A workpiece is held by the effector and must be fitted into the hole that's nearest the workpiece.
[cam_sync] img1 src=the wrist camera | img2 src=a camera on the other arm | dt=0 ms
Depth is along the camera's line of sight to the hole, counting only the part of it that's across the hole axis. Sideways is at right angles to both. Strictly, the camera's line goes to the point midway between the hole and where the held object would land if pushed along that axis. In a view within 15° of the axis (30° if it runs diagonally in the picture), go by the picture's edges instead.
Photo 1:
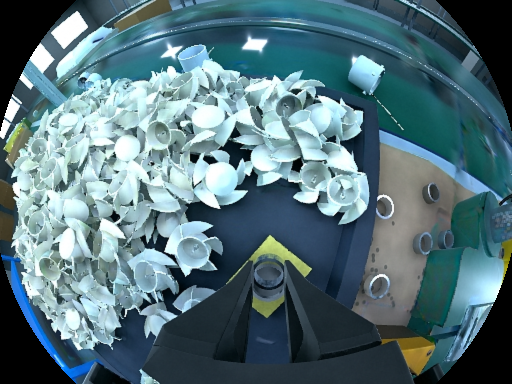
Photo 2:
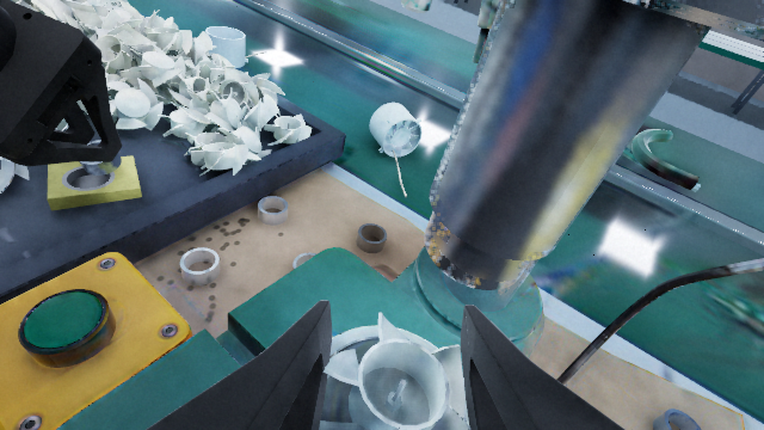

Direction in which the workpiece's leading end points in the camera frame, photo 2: [-0.14, 0.59, 0.80]
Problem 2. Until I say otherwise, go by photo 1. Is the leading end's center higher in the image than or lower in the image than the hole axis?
Higher
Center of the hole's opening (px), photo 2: (89, 177)
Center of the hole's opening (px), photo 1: (268, 282)
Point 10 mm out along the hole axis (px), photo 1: (267, 285)
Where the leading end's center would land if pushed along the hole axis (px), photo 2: (104, 170)
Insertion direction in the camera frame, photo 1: [0.10, 0.30, 0.95]
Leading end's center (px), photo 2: (103, 163)
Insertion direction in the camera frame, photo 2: [-0.22, 0.75, 0.62]
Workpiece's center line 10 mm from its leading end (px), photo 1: (268, 274)
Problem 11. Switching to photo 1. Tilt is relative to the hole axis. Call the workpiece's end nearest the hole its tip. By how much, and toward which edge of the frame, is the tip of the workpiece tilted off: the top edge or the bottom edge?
15° toward the top edge
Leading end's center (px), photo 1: (269, 268)
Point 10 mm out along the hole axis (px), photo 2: (85, 165)
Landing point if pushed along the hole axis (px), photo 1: (269, 267)
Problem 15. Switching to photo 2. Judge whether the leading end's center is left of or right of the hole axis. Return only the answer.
Right
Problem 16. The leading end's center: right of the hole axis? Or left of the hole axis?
Right
